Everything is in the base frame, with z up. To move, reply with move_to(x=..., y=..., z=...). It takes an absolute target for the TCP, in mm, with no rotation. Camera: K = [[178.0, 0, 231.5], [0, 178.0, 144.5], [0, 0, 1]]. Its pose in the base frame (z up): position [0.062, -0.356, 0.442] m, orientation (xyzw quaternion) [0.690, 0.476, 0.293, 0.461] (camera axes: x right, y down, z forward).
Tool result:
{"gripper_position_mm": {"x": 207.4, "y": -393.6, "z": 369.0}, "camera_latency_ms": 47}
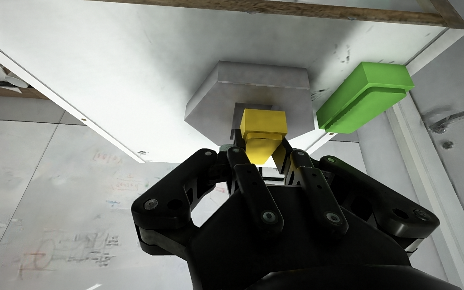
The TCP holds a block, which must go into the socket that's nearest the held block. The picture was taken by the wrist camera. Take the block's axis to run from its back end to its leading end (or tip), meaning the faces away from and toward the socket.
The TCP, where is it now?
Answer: {"x": 207.4, "y": -393.6, "z": 369.0}
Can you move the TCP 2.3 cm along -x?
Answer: move_to(x=184.4, y=-393.6, z=369.0)
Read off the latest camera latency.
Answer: 47 ms
